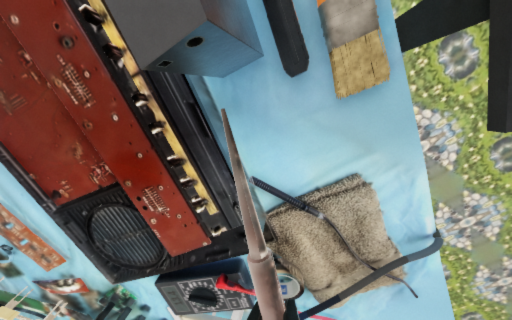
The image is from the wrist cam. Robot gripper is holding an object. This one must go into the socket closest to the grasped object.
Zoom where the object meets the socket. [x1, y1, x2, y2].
[90, 10, 290, 210]
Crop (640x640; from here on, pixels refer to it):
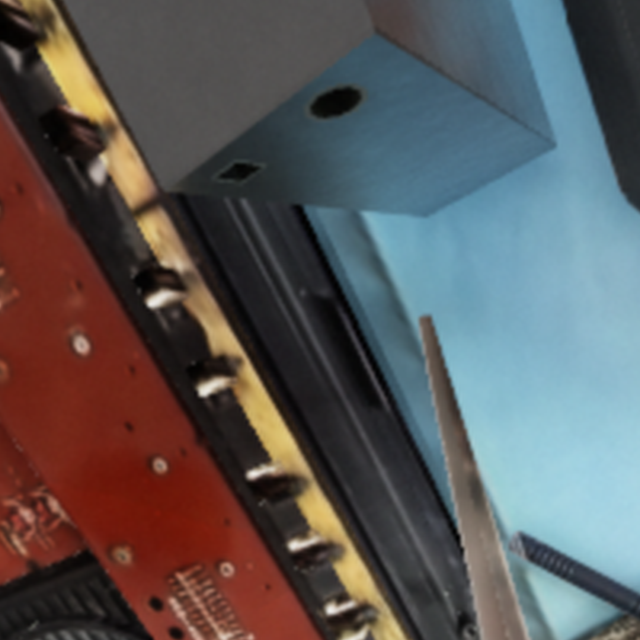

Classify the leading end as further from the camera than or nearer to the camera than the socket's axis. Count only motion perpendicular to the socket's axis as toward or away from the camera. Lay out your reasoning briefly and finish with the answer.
Leading end at (424, 316), socket at (336, 103)
Gap along the axis ≈ 28.2 mm
Pushed straight in, it lands at (331, 97)
Its miss has a component of 7.3 px nearer to the camera
Scale that way ≈ 3.96 px/mm
Offset = 7.3 / 3.96 = 1.8 mm
So: nearer

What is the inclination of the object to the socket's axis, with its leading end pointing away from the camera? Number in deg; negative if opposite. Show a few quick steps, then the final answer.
If it were straight, the object would be seen about 86° from end-on
It's seen about 76° from end-on
Its tail end leans 86 - 76 = 10° nearer to the camera, so its leading end points further from the camera
So: 10

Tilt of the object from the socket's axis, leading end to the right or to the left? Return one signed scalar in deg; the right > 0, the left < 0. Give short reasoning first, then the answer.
Leading end at (424, 316)
30 mm back along its center line: (476, 522)
If it were straight, that would be at (503, 505)
The difference has a component of 31.2 px to the left
At about 6.67 px/mm, that's 31.2 / 6.67 = 4.7 mm
Its tail end leans asin(4.7 / 30) = 9° that way, so its leading end points to the right
So: 9
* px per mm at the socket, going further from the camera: 3.9
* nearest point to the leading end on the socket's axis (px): (426, 317)
